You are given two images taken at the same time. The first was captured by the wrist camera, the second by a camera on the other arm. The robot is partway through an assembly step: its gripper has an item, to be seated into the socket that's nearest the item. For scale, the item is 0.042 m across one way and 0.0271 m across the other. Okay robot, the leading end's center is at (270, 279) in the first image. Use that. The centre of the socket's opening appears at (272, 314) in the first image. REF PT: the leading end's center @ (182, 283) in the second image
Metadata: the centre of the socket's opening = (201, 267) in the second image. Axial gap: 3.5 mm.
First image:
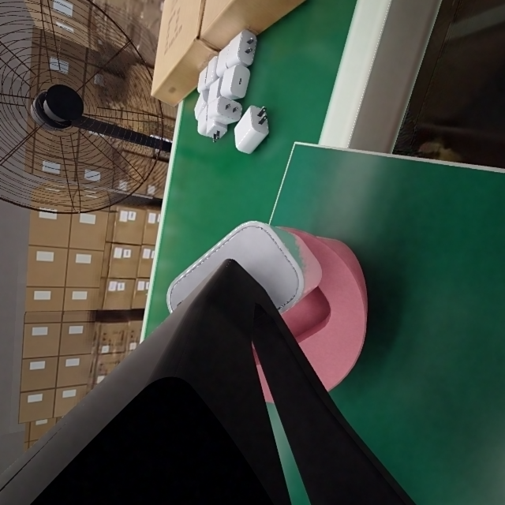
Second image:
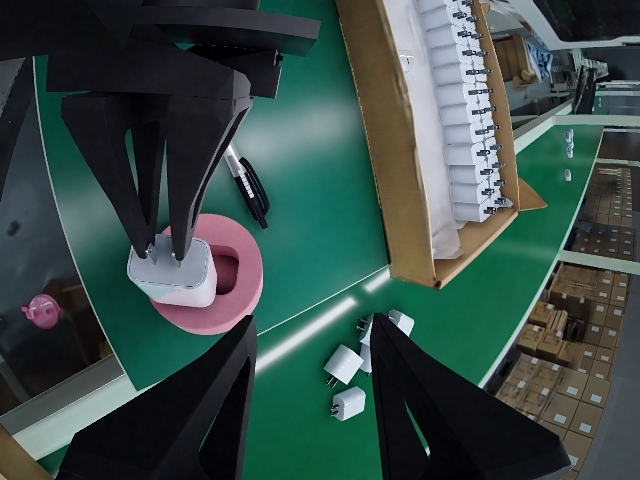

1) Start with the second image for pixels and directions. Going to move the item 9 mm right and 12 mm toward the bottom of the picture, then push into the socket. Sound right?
Not yet. That move goes the wrong way. Tilt the item's tail end 4° left, pivoting on its leading end. Move the item 9 mm right and 12 mm toward the top of the picture. Then slide it straight in.
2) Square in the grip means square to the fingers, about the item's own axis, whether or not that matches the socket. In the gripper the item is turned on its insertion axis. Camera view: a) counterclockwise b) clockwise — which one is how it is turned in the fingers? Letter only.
a
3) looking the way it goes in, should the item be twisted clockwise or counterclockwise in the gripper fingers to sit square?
clockwise
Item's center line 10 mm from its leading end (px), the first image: (263, 281)
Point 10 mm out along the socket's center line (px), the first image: (267, 318)
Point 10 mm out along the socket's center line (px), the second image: (197, 261)
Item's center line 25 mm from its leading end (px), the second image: (174, 271)
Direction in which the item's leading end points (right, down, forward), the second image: [-0.21, 0.39, 0.89]
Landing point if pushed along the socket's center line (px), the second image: (184, 285)
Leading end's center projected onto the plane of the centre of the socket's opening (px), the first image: (272, 278)
